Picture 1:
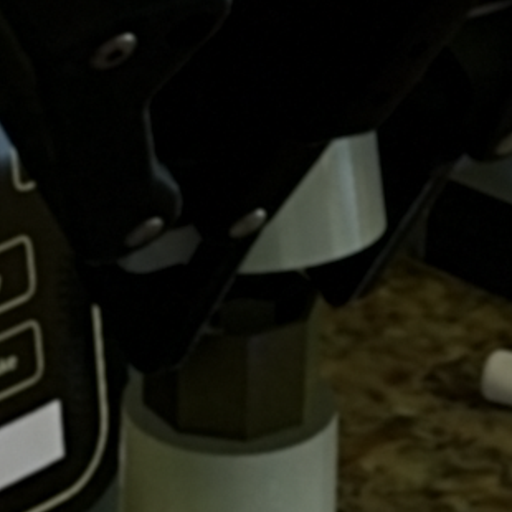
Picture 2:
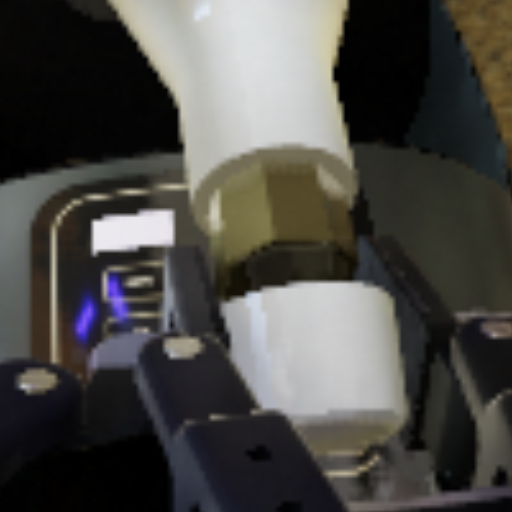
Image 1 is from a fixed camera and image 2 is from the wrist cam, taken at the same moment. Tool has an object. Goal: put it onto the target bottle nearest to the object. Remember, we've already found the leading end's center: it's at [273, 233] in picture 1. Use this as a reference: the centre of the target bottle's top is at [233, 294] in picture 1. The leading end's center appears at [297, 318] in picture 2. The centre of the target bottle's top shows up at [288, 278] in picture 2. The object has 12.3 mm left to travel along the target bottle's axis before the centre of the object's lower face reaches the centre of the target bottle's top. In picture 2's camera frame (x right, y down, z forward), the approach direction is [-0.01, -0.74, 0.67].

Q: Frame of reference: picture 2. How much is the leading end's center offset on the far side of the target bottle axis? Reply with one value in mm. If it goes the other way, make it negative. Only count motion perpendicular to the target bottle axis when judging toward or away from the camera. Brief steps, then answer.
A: Picture 2: leading end at [297, 318], target bottle at [288, 278]
Picture 1: leading end at [273, 233], target bottle at [233, 294]
Let g be the gap along the axis, d the offset away from picture 2's camera, and s the offset to the right in picture 2
s ≈ 0.5 mm
In picture 2 it looks 6.5 mm out along the axis: 0.84 g + 0.54 d = 6.5
In picture 1 it looks 5.3 mm across the axis (right is positive): -0.77 d - 0.63 s = 5.3
Solving: g = 12.4 mm, d = -7.3 mm
Answer: -7.3

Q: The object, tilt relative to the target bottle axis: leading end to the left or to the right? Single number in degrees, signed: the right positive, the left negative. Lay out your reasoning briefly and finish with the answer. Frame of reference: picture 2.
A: Leading end at [297, 318]
10 mm back along its center line: [304, 378]
If it were straight, that would be at [306, 373]
The difference has a component of 1.9 px to the left
At about 6.48 px/mm, that's 1.9 / 6.48 = 0.3 mm
Its tail end leans asin(0.3 / 10) = 2° that way, so its leading end points to the right
Answer: 2

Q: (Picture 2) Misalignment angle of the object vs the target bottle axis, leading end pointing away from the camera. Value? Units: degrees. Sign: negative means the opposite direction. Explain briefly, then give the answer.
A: If it were straight, the object would be seen about 60° from end-on
It's seen about 71° from end-on
Its tail end leans 71 - 60 = 11° further from the camera, so its leading end points nearer to the camera
Answer: -11
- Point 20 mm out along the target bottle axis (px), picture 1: [236, 166]
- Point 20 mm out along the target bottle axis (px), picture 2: [304, 381]
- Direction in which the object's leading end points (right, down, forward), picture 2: [-0.03, -0.86, 0.51]
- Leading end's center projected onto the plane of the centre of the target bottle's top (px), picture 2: [287, 255]
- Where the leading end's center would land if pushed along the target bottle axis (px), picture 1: [270, 312]

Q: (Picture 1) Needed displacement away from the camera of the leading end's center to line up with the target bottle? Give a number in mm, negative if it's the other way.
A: 5.0

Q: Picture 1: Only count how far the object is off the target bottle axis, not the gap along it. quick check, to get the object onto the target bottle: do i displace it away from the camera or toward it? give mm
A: away from the camera, 5.0 mm

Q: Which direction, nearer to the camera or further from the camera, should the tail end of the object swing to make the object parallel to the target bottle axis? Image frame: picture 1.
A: Nearer

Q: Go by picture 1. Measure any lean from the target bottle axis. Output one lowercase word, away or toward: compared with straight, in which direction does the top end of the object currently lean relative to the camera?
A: away
